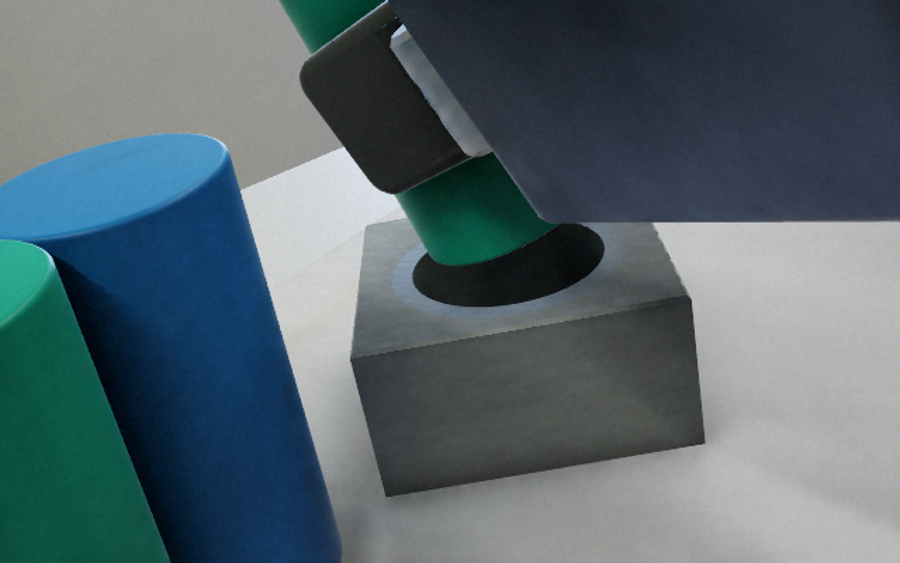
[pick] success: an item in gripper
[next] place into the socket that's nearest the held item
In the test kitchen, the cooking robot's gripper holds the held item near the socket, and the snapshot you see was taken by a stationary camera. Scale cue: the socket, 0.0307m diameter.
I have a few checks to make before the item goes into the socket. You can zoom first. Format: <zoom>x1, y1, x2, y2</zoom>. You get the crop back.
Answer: <zoom>270, 0, 710, 440</zoom>
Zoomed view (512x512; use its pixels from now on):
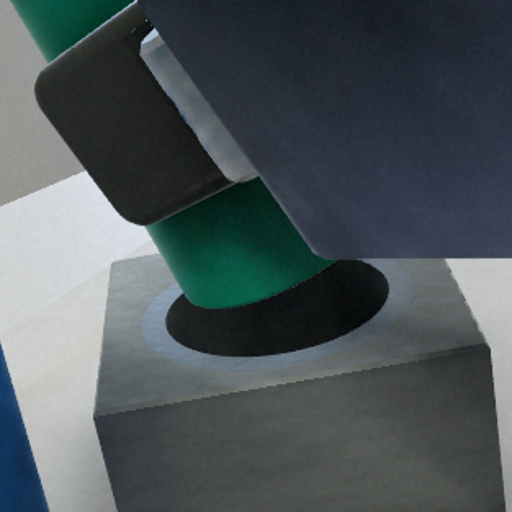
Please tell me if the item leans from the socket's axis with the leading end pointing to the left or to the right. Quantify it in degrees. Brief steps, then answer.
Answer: Leading end at [283, 244]
10 mm back along its center line: [249, 181]
If it were straight, that would be at [271, 174]
The difference has a component of 23.2 px to the left
At about 7.72 px/mm, that's 23.2 / 7.72 = 3.0 mm
Its top leans asin(3.0 / 10) = 17° that way, so its leading end points to the right
So: 17 degrees right
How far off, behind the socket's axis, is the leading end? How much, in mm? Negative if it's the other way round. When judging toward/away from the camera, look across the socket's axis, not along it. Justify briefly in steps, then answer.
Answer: Leading end at [283, 244], socket at [276, 301]
Gap along the axis ≈ 8.3 mm
Pushed straight in, it lands at [292, 300]
Its miss has a component of 1.2 px toward the viewer
Scale that way ≈ 3.13 px/mm
Offset = 1.2 / 3.13 = 0.4 mm
So: -0.4
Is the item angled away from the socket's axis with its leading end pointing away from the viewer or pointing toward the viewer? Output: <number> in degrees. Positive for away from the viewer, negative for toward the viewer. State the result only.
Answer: 0
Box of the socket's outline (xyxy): [165, 253, 389, 356]
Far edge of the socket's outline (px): [269, 257]
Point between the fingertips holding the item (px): [172, 88]
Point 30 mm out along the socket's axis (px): [238, 89]
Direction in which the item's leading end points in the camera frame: [0.47, 0.79, 0.39]
